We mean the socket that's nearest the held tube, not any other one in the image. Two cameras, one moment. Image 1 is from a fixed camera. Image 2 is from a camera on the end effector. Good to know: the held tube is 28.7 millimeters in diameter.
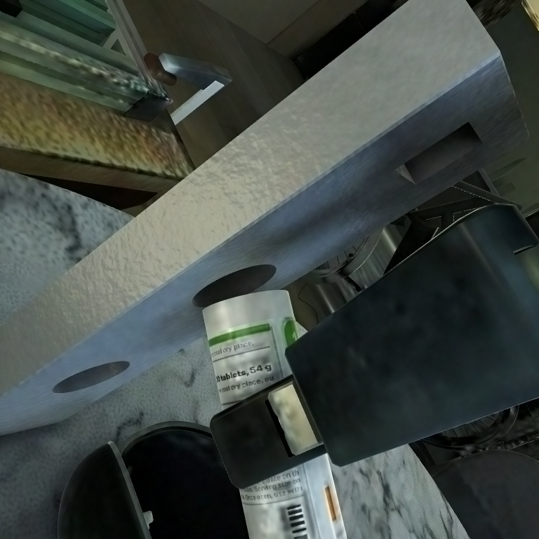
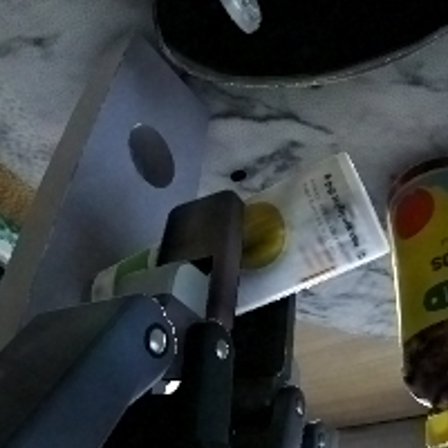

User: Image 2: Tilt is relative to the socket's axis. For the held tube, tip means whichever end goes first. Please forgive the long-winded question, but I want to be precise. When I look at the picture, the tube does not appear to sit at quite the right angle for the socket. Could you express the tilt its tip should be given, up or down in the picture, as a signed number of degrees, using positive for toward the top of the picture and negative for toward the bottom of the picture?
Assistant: +9.4°
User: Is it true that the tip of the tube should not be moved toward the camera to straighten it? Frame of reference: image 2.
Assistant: Yes
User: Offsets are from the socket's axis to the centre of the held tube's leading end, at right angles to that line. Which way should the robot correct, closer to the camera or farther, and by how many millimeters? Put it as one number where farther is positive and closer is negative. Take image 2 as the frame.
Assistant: +2 mm
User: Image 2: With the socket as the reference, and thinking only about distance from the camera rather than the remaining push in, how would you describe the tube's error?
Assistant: Closer to the camera than the target
